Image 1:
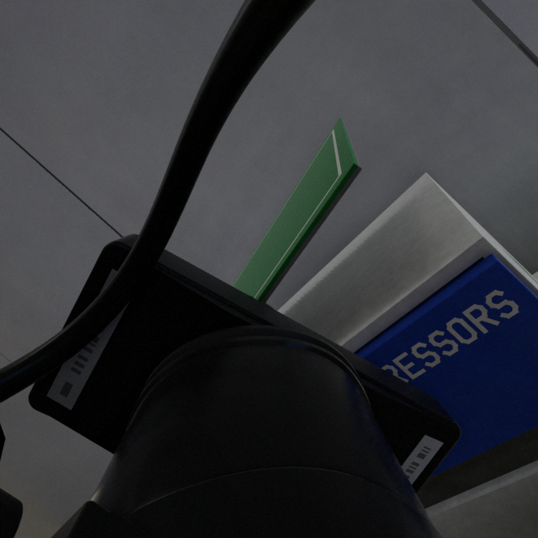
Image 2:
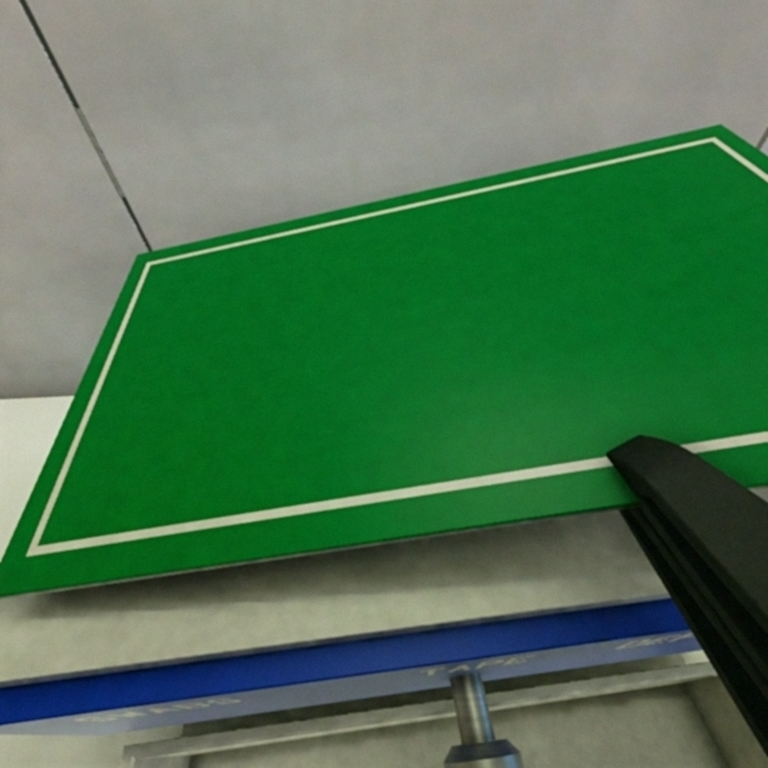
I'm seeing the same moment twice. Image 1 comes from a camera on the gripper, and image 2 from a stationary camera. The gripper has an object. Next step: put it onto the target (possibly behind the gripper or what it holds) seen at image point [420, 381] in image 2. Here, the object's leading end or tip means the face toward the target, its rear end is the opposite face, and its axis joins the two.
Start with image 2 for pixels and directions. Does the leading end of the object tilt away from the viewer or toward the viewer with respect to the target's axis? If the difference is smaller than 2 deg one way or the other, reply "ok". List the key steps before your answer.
If it were straight, the object would be seen about 56° from end-on
It's seen about 43° from end-on
Its rear end leans 56 - 43 = 13° toward the viewer, so its leading end points away from the viewer
Answer: Away
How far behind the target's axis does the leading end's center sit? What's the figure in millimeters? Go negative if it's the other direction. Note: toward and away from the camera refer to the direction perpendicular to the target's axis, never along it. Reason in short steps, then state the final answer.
Image 2: leading end at (440, 313), target at (420, 381)
Image 1: leading end at (245, 293), target at (290, 327)
Let g be the gap along the axis, d the offset away from image 2's camera, and s the offset to the right in image 2
s ≈ 5.2 mm
In image 2 it looks 21.3 mm out along the axis: 0.71 g + 0.71 d - 0.02 s = 21.3
In image 1 it looks 36.9 mm out along the axis: 0.98 g + 0.15 d - 0.15 s = 36.9
Solving: g = 39.9 mm, d = -9.8 mm
Answer: -9.8
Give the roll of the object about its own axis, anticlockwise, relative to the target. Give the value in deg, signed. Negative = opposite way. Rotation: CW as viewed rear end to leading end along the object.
-1
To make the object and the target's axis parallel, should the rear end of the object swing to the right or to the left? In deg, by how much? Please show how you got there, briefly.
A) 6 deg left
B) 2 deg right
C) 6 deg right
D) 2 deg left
Leading end at (440, 313)
10 mm back along its center line: (439, 289)
If it were straight, that would be at (443, 284)
The difference has a component of 3.7 px to the left
At about 3.52 px/mm, that's 3.7 / 3.52 = 1.1 mm
Its rear end leans asin(1.1 / 10) = 6° that way, so its leading end points to the right
Answer: C
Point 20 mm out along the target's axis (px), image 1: (269, 308)
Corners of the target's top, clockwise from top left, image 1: (227, 357), (426, 171), (484, 235), (136, 503)
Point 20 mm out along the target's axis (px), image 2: (422, 343)
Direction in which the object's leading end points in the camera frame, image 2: [0.17, 0.54, 0.83]
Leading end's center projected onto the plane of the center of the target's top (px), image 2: (432, 400)
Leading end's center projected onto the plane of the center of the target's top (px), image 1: (289, 333)
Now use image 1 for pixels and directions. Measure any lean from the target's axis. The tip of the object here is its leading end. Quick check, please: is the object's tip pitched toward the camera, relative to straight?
No
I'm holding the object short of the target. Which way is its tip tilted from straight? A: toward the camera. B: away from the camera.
B
